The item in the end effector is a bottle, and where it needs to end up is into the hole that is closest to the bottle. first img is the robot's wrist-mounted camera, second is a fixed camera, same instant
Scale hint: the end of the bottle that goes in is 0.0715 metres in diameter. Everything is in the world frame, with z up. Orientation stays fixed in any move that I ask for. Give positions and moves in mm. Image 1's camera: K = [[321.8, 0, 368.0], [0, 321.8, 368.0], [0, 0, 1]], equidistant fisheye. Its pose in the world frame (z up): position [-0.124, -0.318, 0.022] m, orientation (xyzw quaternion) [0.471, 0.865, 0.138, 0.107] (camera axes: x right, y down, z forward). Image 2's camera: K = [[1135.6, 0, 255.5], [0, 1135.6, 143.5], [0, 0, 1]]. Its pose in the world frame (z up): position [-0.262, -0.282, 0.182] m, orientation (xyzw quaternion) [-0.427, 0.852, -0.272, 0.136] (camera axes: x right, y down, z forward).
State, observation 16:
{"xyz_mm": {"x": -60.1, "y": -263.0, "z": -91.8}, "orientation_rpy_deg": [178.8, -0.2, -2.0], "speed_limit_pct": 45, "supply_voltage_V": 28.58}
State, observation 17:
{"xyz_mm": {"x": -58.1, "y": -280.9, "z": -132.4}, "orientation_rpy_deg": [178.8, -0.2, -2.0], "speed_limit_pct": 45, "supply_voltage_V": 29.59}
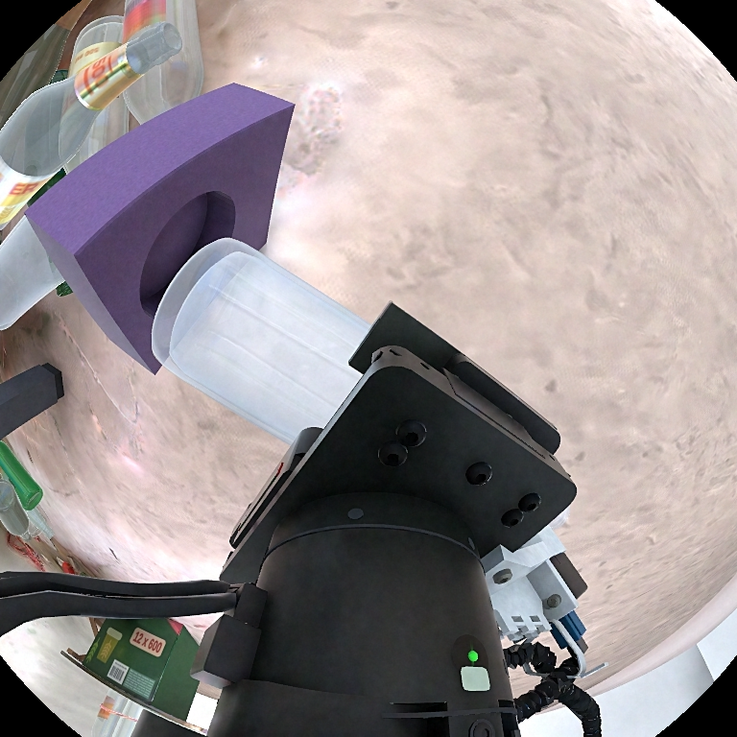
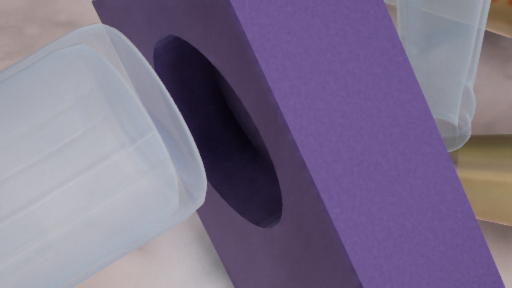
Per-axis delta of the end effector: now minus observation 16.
{"x": 2.0, "y": -17.9, "z": -40.6}
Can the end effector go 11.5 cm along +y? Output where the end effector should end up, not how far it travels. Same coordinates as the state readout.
{"x": -58.1, "y": -165.9, "z": -132.4}
